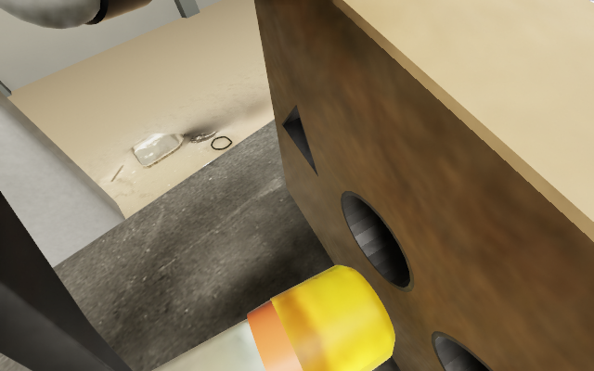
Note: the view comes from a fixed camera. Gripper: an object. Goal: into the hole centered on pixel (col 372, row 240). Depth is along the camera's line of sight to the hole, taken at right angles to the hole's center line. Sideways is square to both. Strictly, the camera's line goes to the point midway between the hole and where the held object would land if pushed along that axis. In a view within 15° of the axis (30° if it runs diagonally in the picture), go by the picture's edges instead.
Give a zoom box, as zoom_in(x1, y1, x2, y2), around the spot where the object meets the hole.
zoom_in(240, 61, 550, 371)
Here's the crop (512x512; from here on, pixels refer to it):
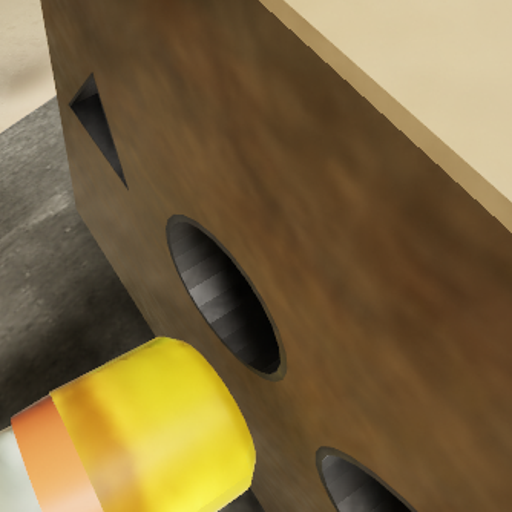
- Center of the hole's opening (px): [218, 296]
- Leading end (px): [210, 400]
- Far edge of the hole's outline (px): [202, 313]
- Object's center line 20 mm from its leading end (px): [114, 458]
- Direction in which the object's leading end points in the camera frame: [0.89, -0.39, 0.26]
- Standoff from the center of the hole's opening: 8.9 mm
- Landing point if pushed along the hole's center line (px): [249, 375]
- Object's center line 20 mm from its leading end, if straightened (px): [116, 462]
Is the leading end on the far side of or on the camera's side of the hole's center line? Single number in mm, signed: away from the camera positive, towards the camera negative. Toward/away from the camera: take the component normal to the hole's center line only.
11.6
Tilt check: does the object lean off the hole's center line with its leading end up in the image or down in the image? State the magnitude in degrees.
2° down
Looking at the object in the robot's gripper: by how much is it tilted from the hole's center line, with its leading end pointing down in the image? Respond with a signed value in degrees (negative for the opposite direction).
2
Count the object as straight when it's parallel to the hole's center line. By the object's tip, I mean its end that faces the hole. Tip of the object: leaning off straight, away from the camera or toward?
Away
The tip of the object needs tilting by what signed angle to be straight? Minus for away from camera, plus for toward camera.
+5°
